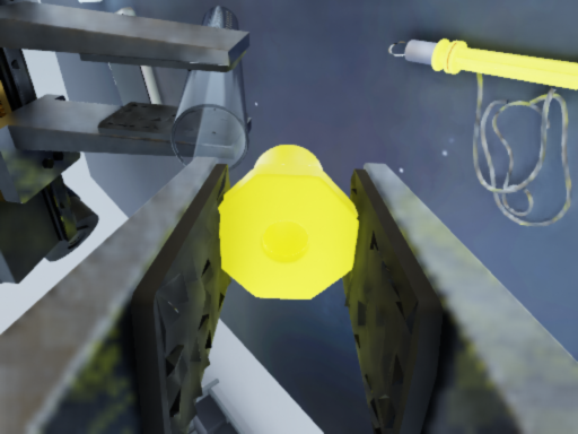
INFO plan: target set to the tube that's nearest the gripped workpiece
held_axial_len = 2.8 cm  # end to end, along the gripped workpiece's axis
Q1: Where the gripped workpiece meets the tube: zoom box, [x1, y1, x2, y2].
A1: [140, 10, 460, 330]
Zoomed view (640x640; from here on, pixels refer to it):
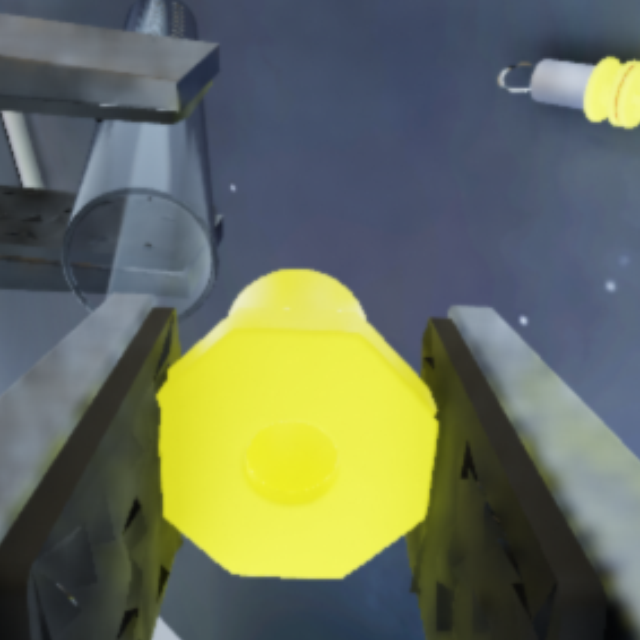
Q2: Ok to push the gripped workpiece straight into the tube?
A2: No. Tilt the gripped workpiece's tail end 7° right and 9° farther from the camera, pivoting on its leading end. Move the gripped workpiece 17 mm left and 3 mm closer to the camera. Then guide it straight in.
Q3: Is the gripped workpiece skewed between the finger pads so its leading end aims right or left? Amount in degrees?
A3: 0°
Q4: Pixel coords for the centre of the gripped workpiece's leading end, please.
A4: x=296, y=337
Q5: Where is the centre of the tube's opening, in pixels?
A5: x=141, y=263
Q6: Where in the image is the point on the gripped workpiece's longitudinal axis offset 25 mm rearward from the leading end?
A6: x=292, y=444
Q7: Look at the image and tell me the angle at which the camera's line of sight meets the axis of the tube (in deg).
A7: 25°
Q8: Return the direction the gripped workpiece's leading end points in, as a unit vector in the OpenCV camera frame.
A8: [0.01, -0.45, 0.89]
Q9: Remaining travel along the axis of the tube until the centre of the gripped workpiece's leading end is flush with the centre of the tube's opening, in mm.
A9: 15 mm
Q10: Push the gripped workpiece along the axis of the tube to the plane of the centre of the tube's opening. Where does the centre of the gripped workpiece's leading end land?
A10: x=283, y=279
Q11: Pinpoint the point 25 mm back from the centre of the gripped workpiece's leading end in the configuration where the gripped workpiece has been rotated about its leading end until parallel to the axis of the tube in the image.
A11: x=329, y=479
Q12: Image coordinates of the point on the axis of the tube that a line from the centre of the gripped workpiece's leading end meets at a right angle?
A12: x=136, y=321
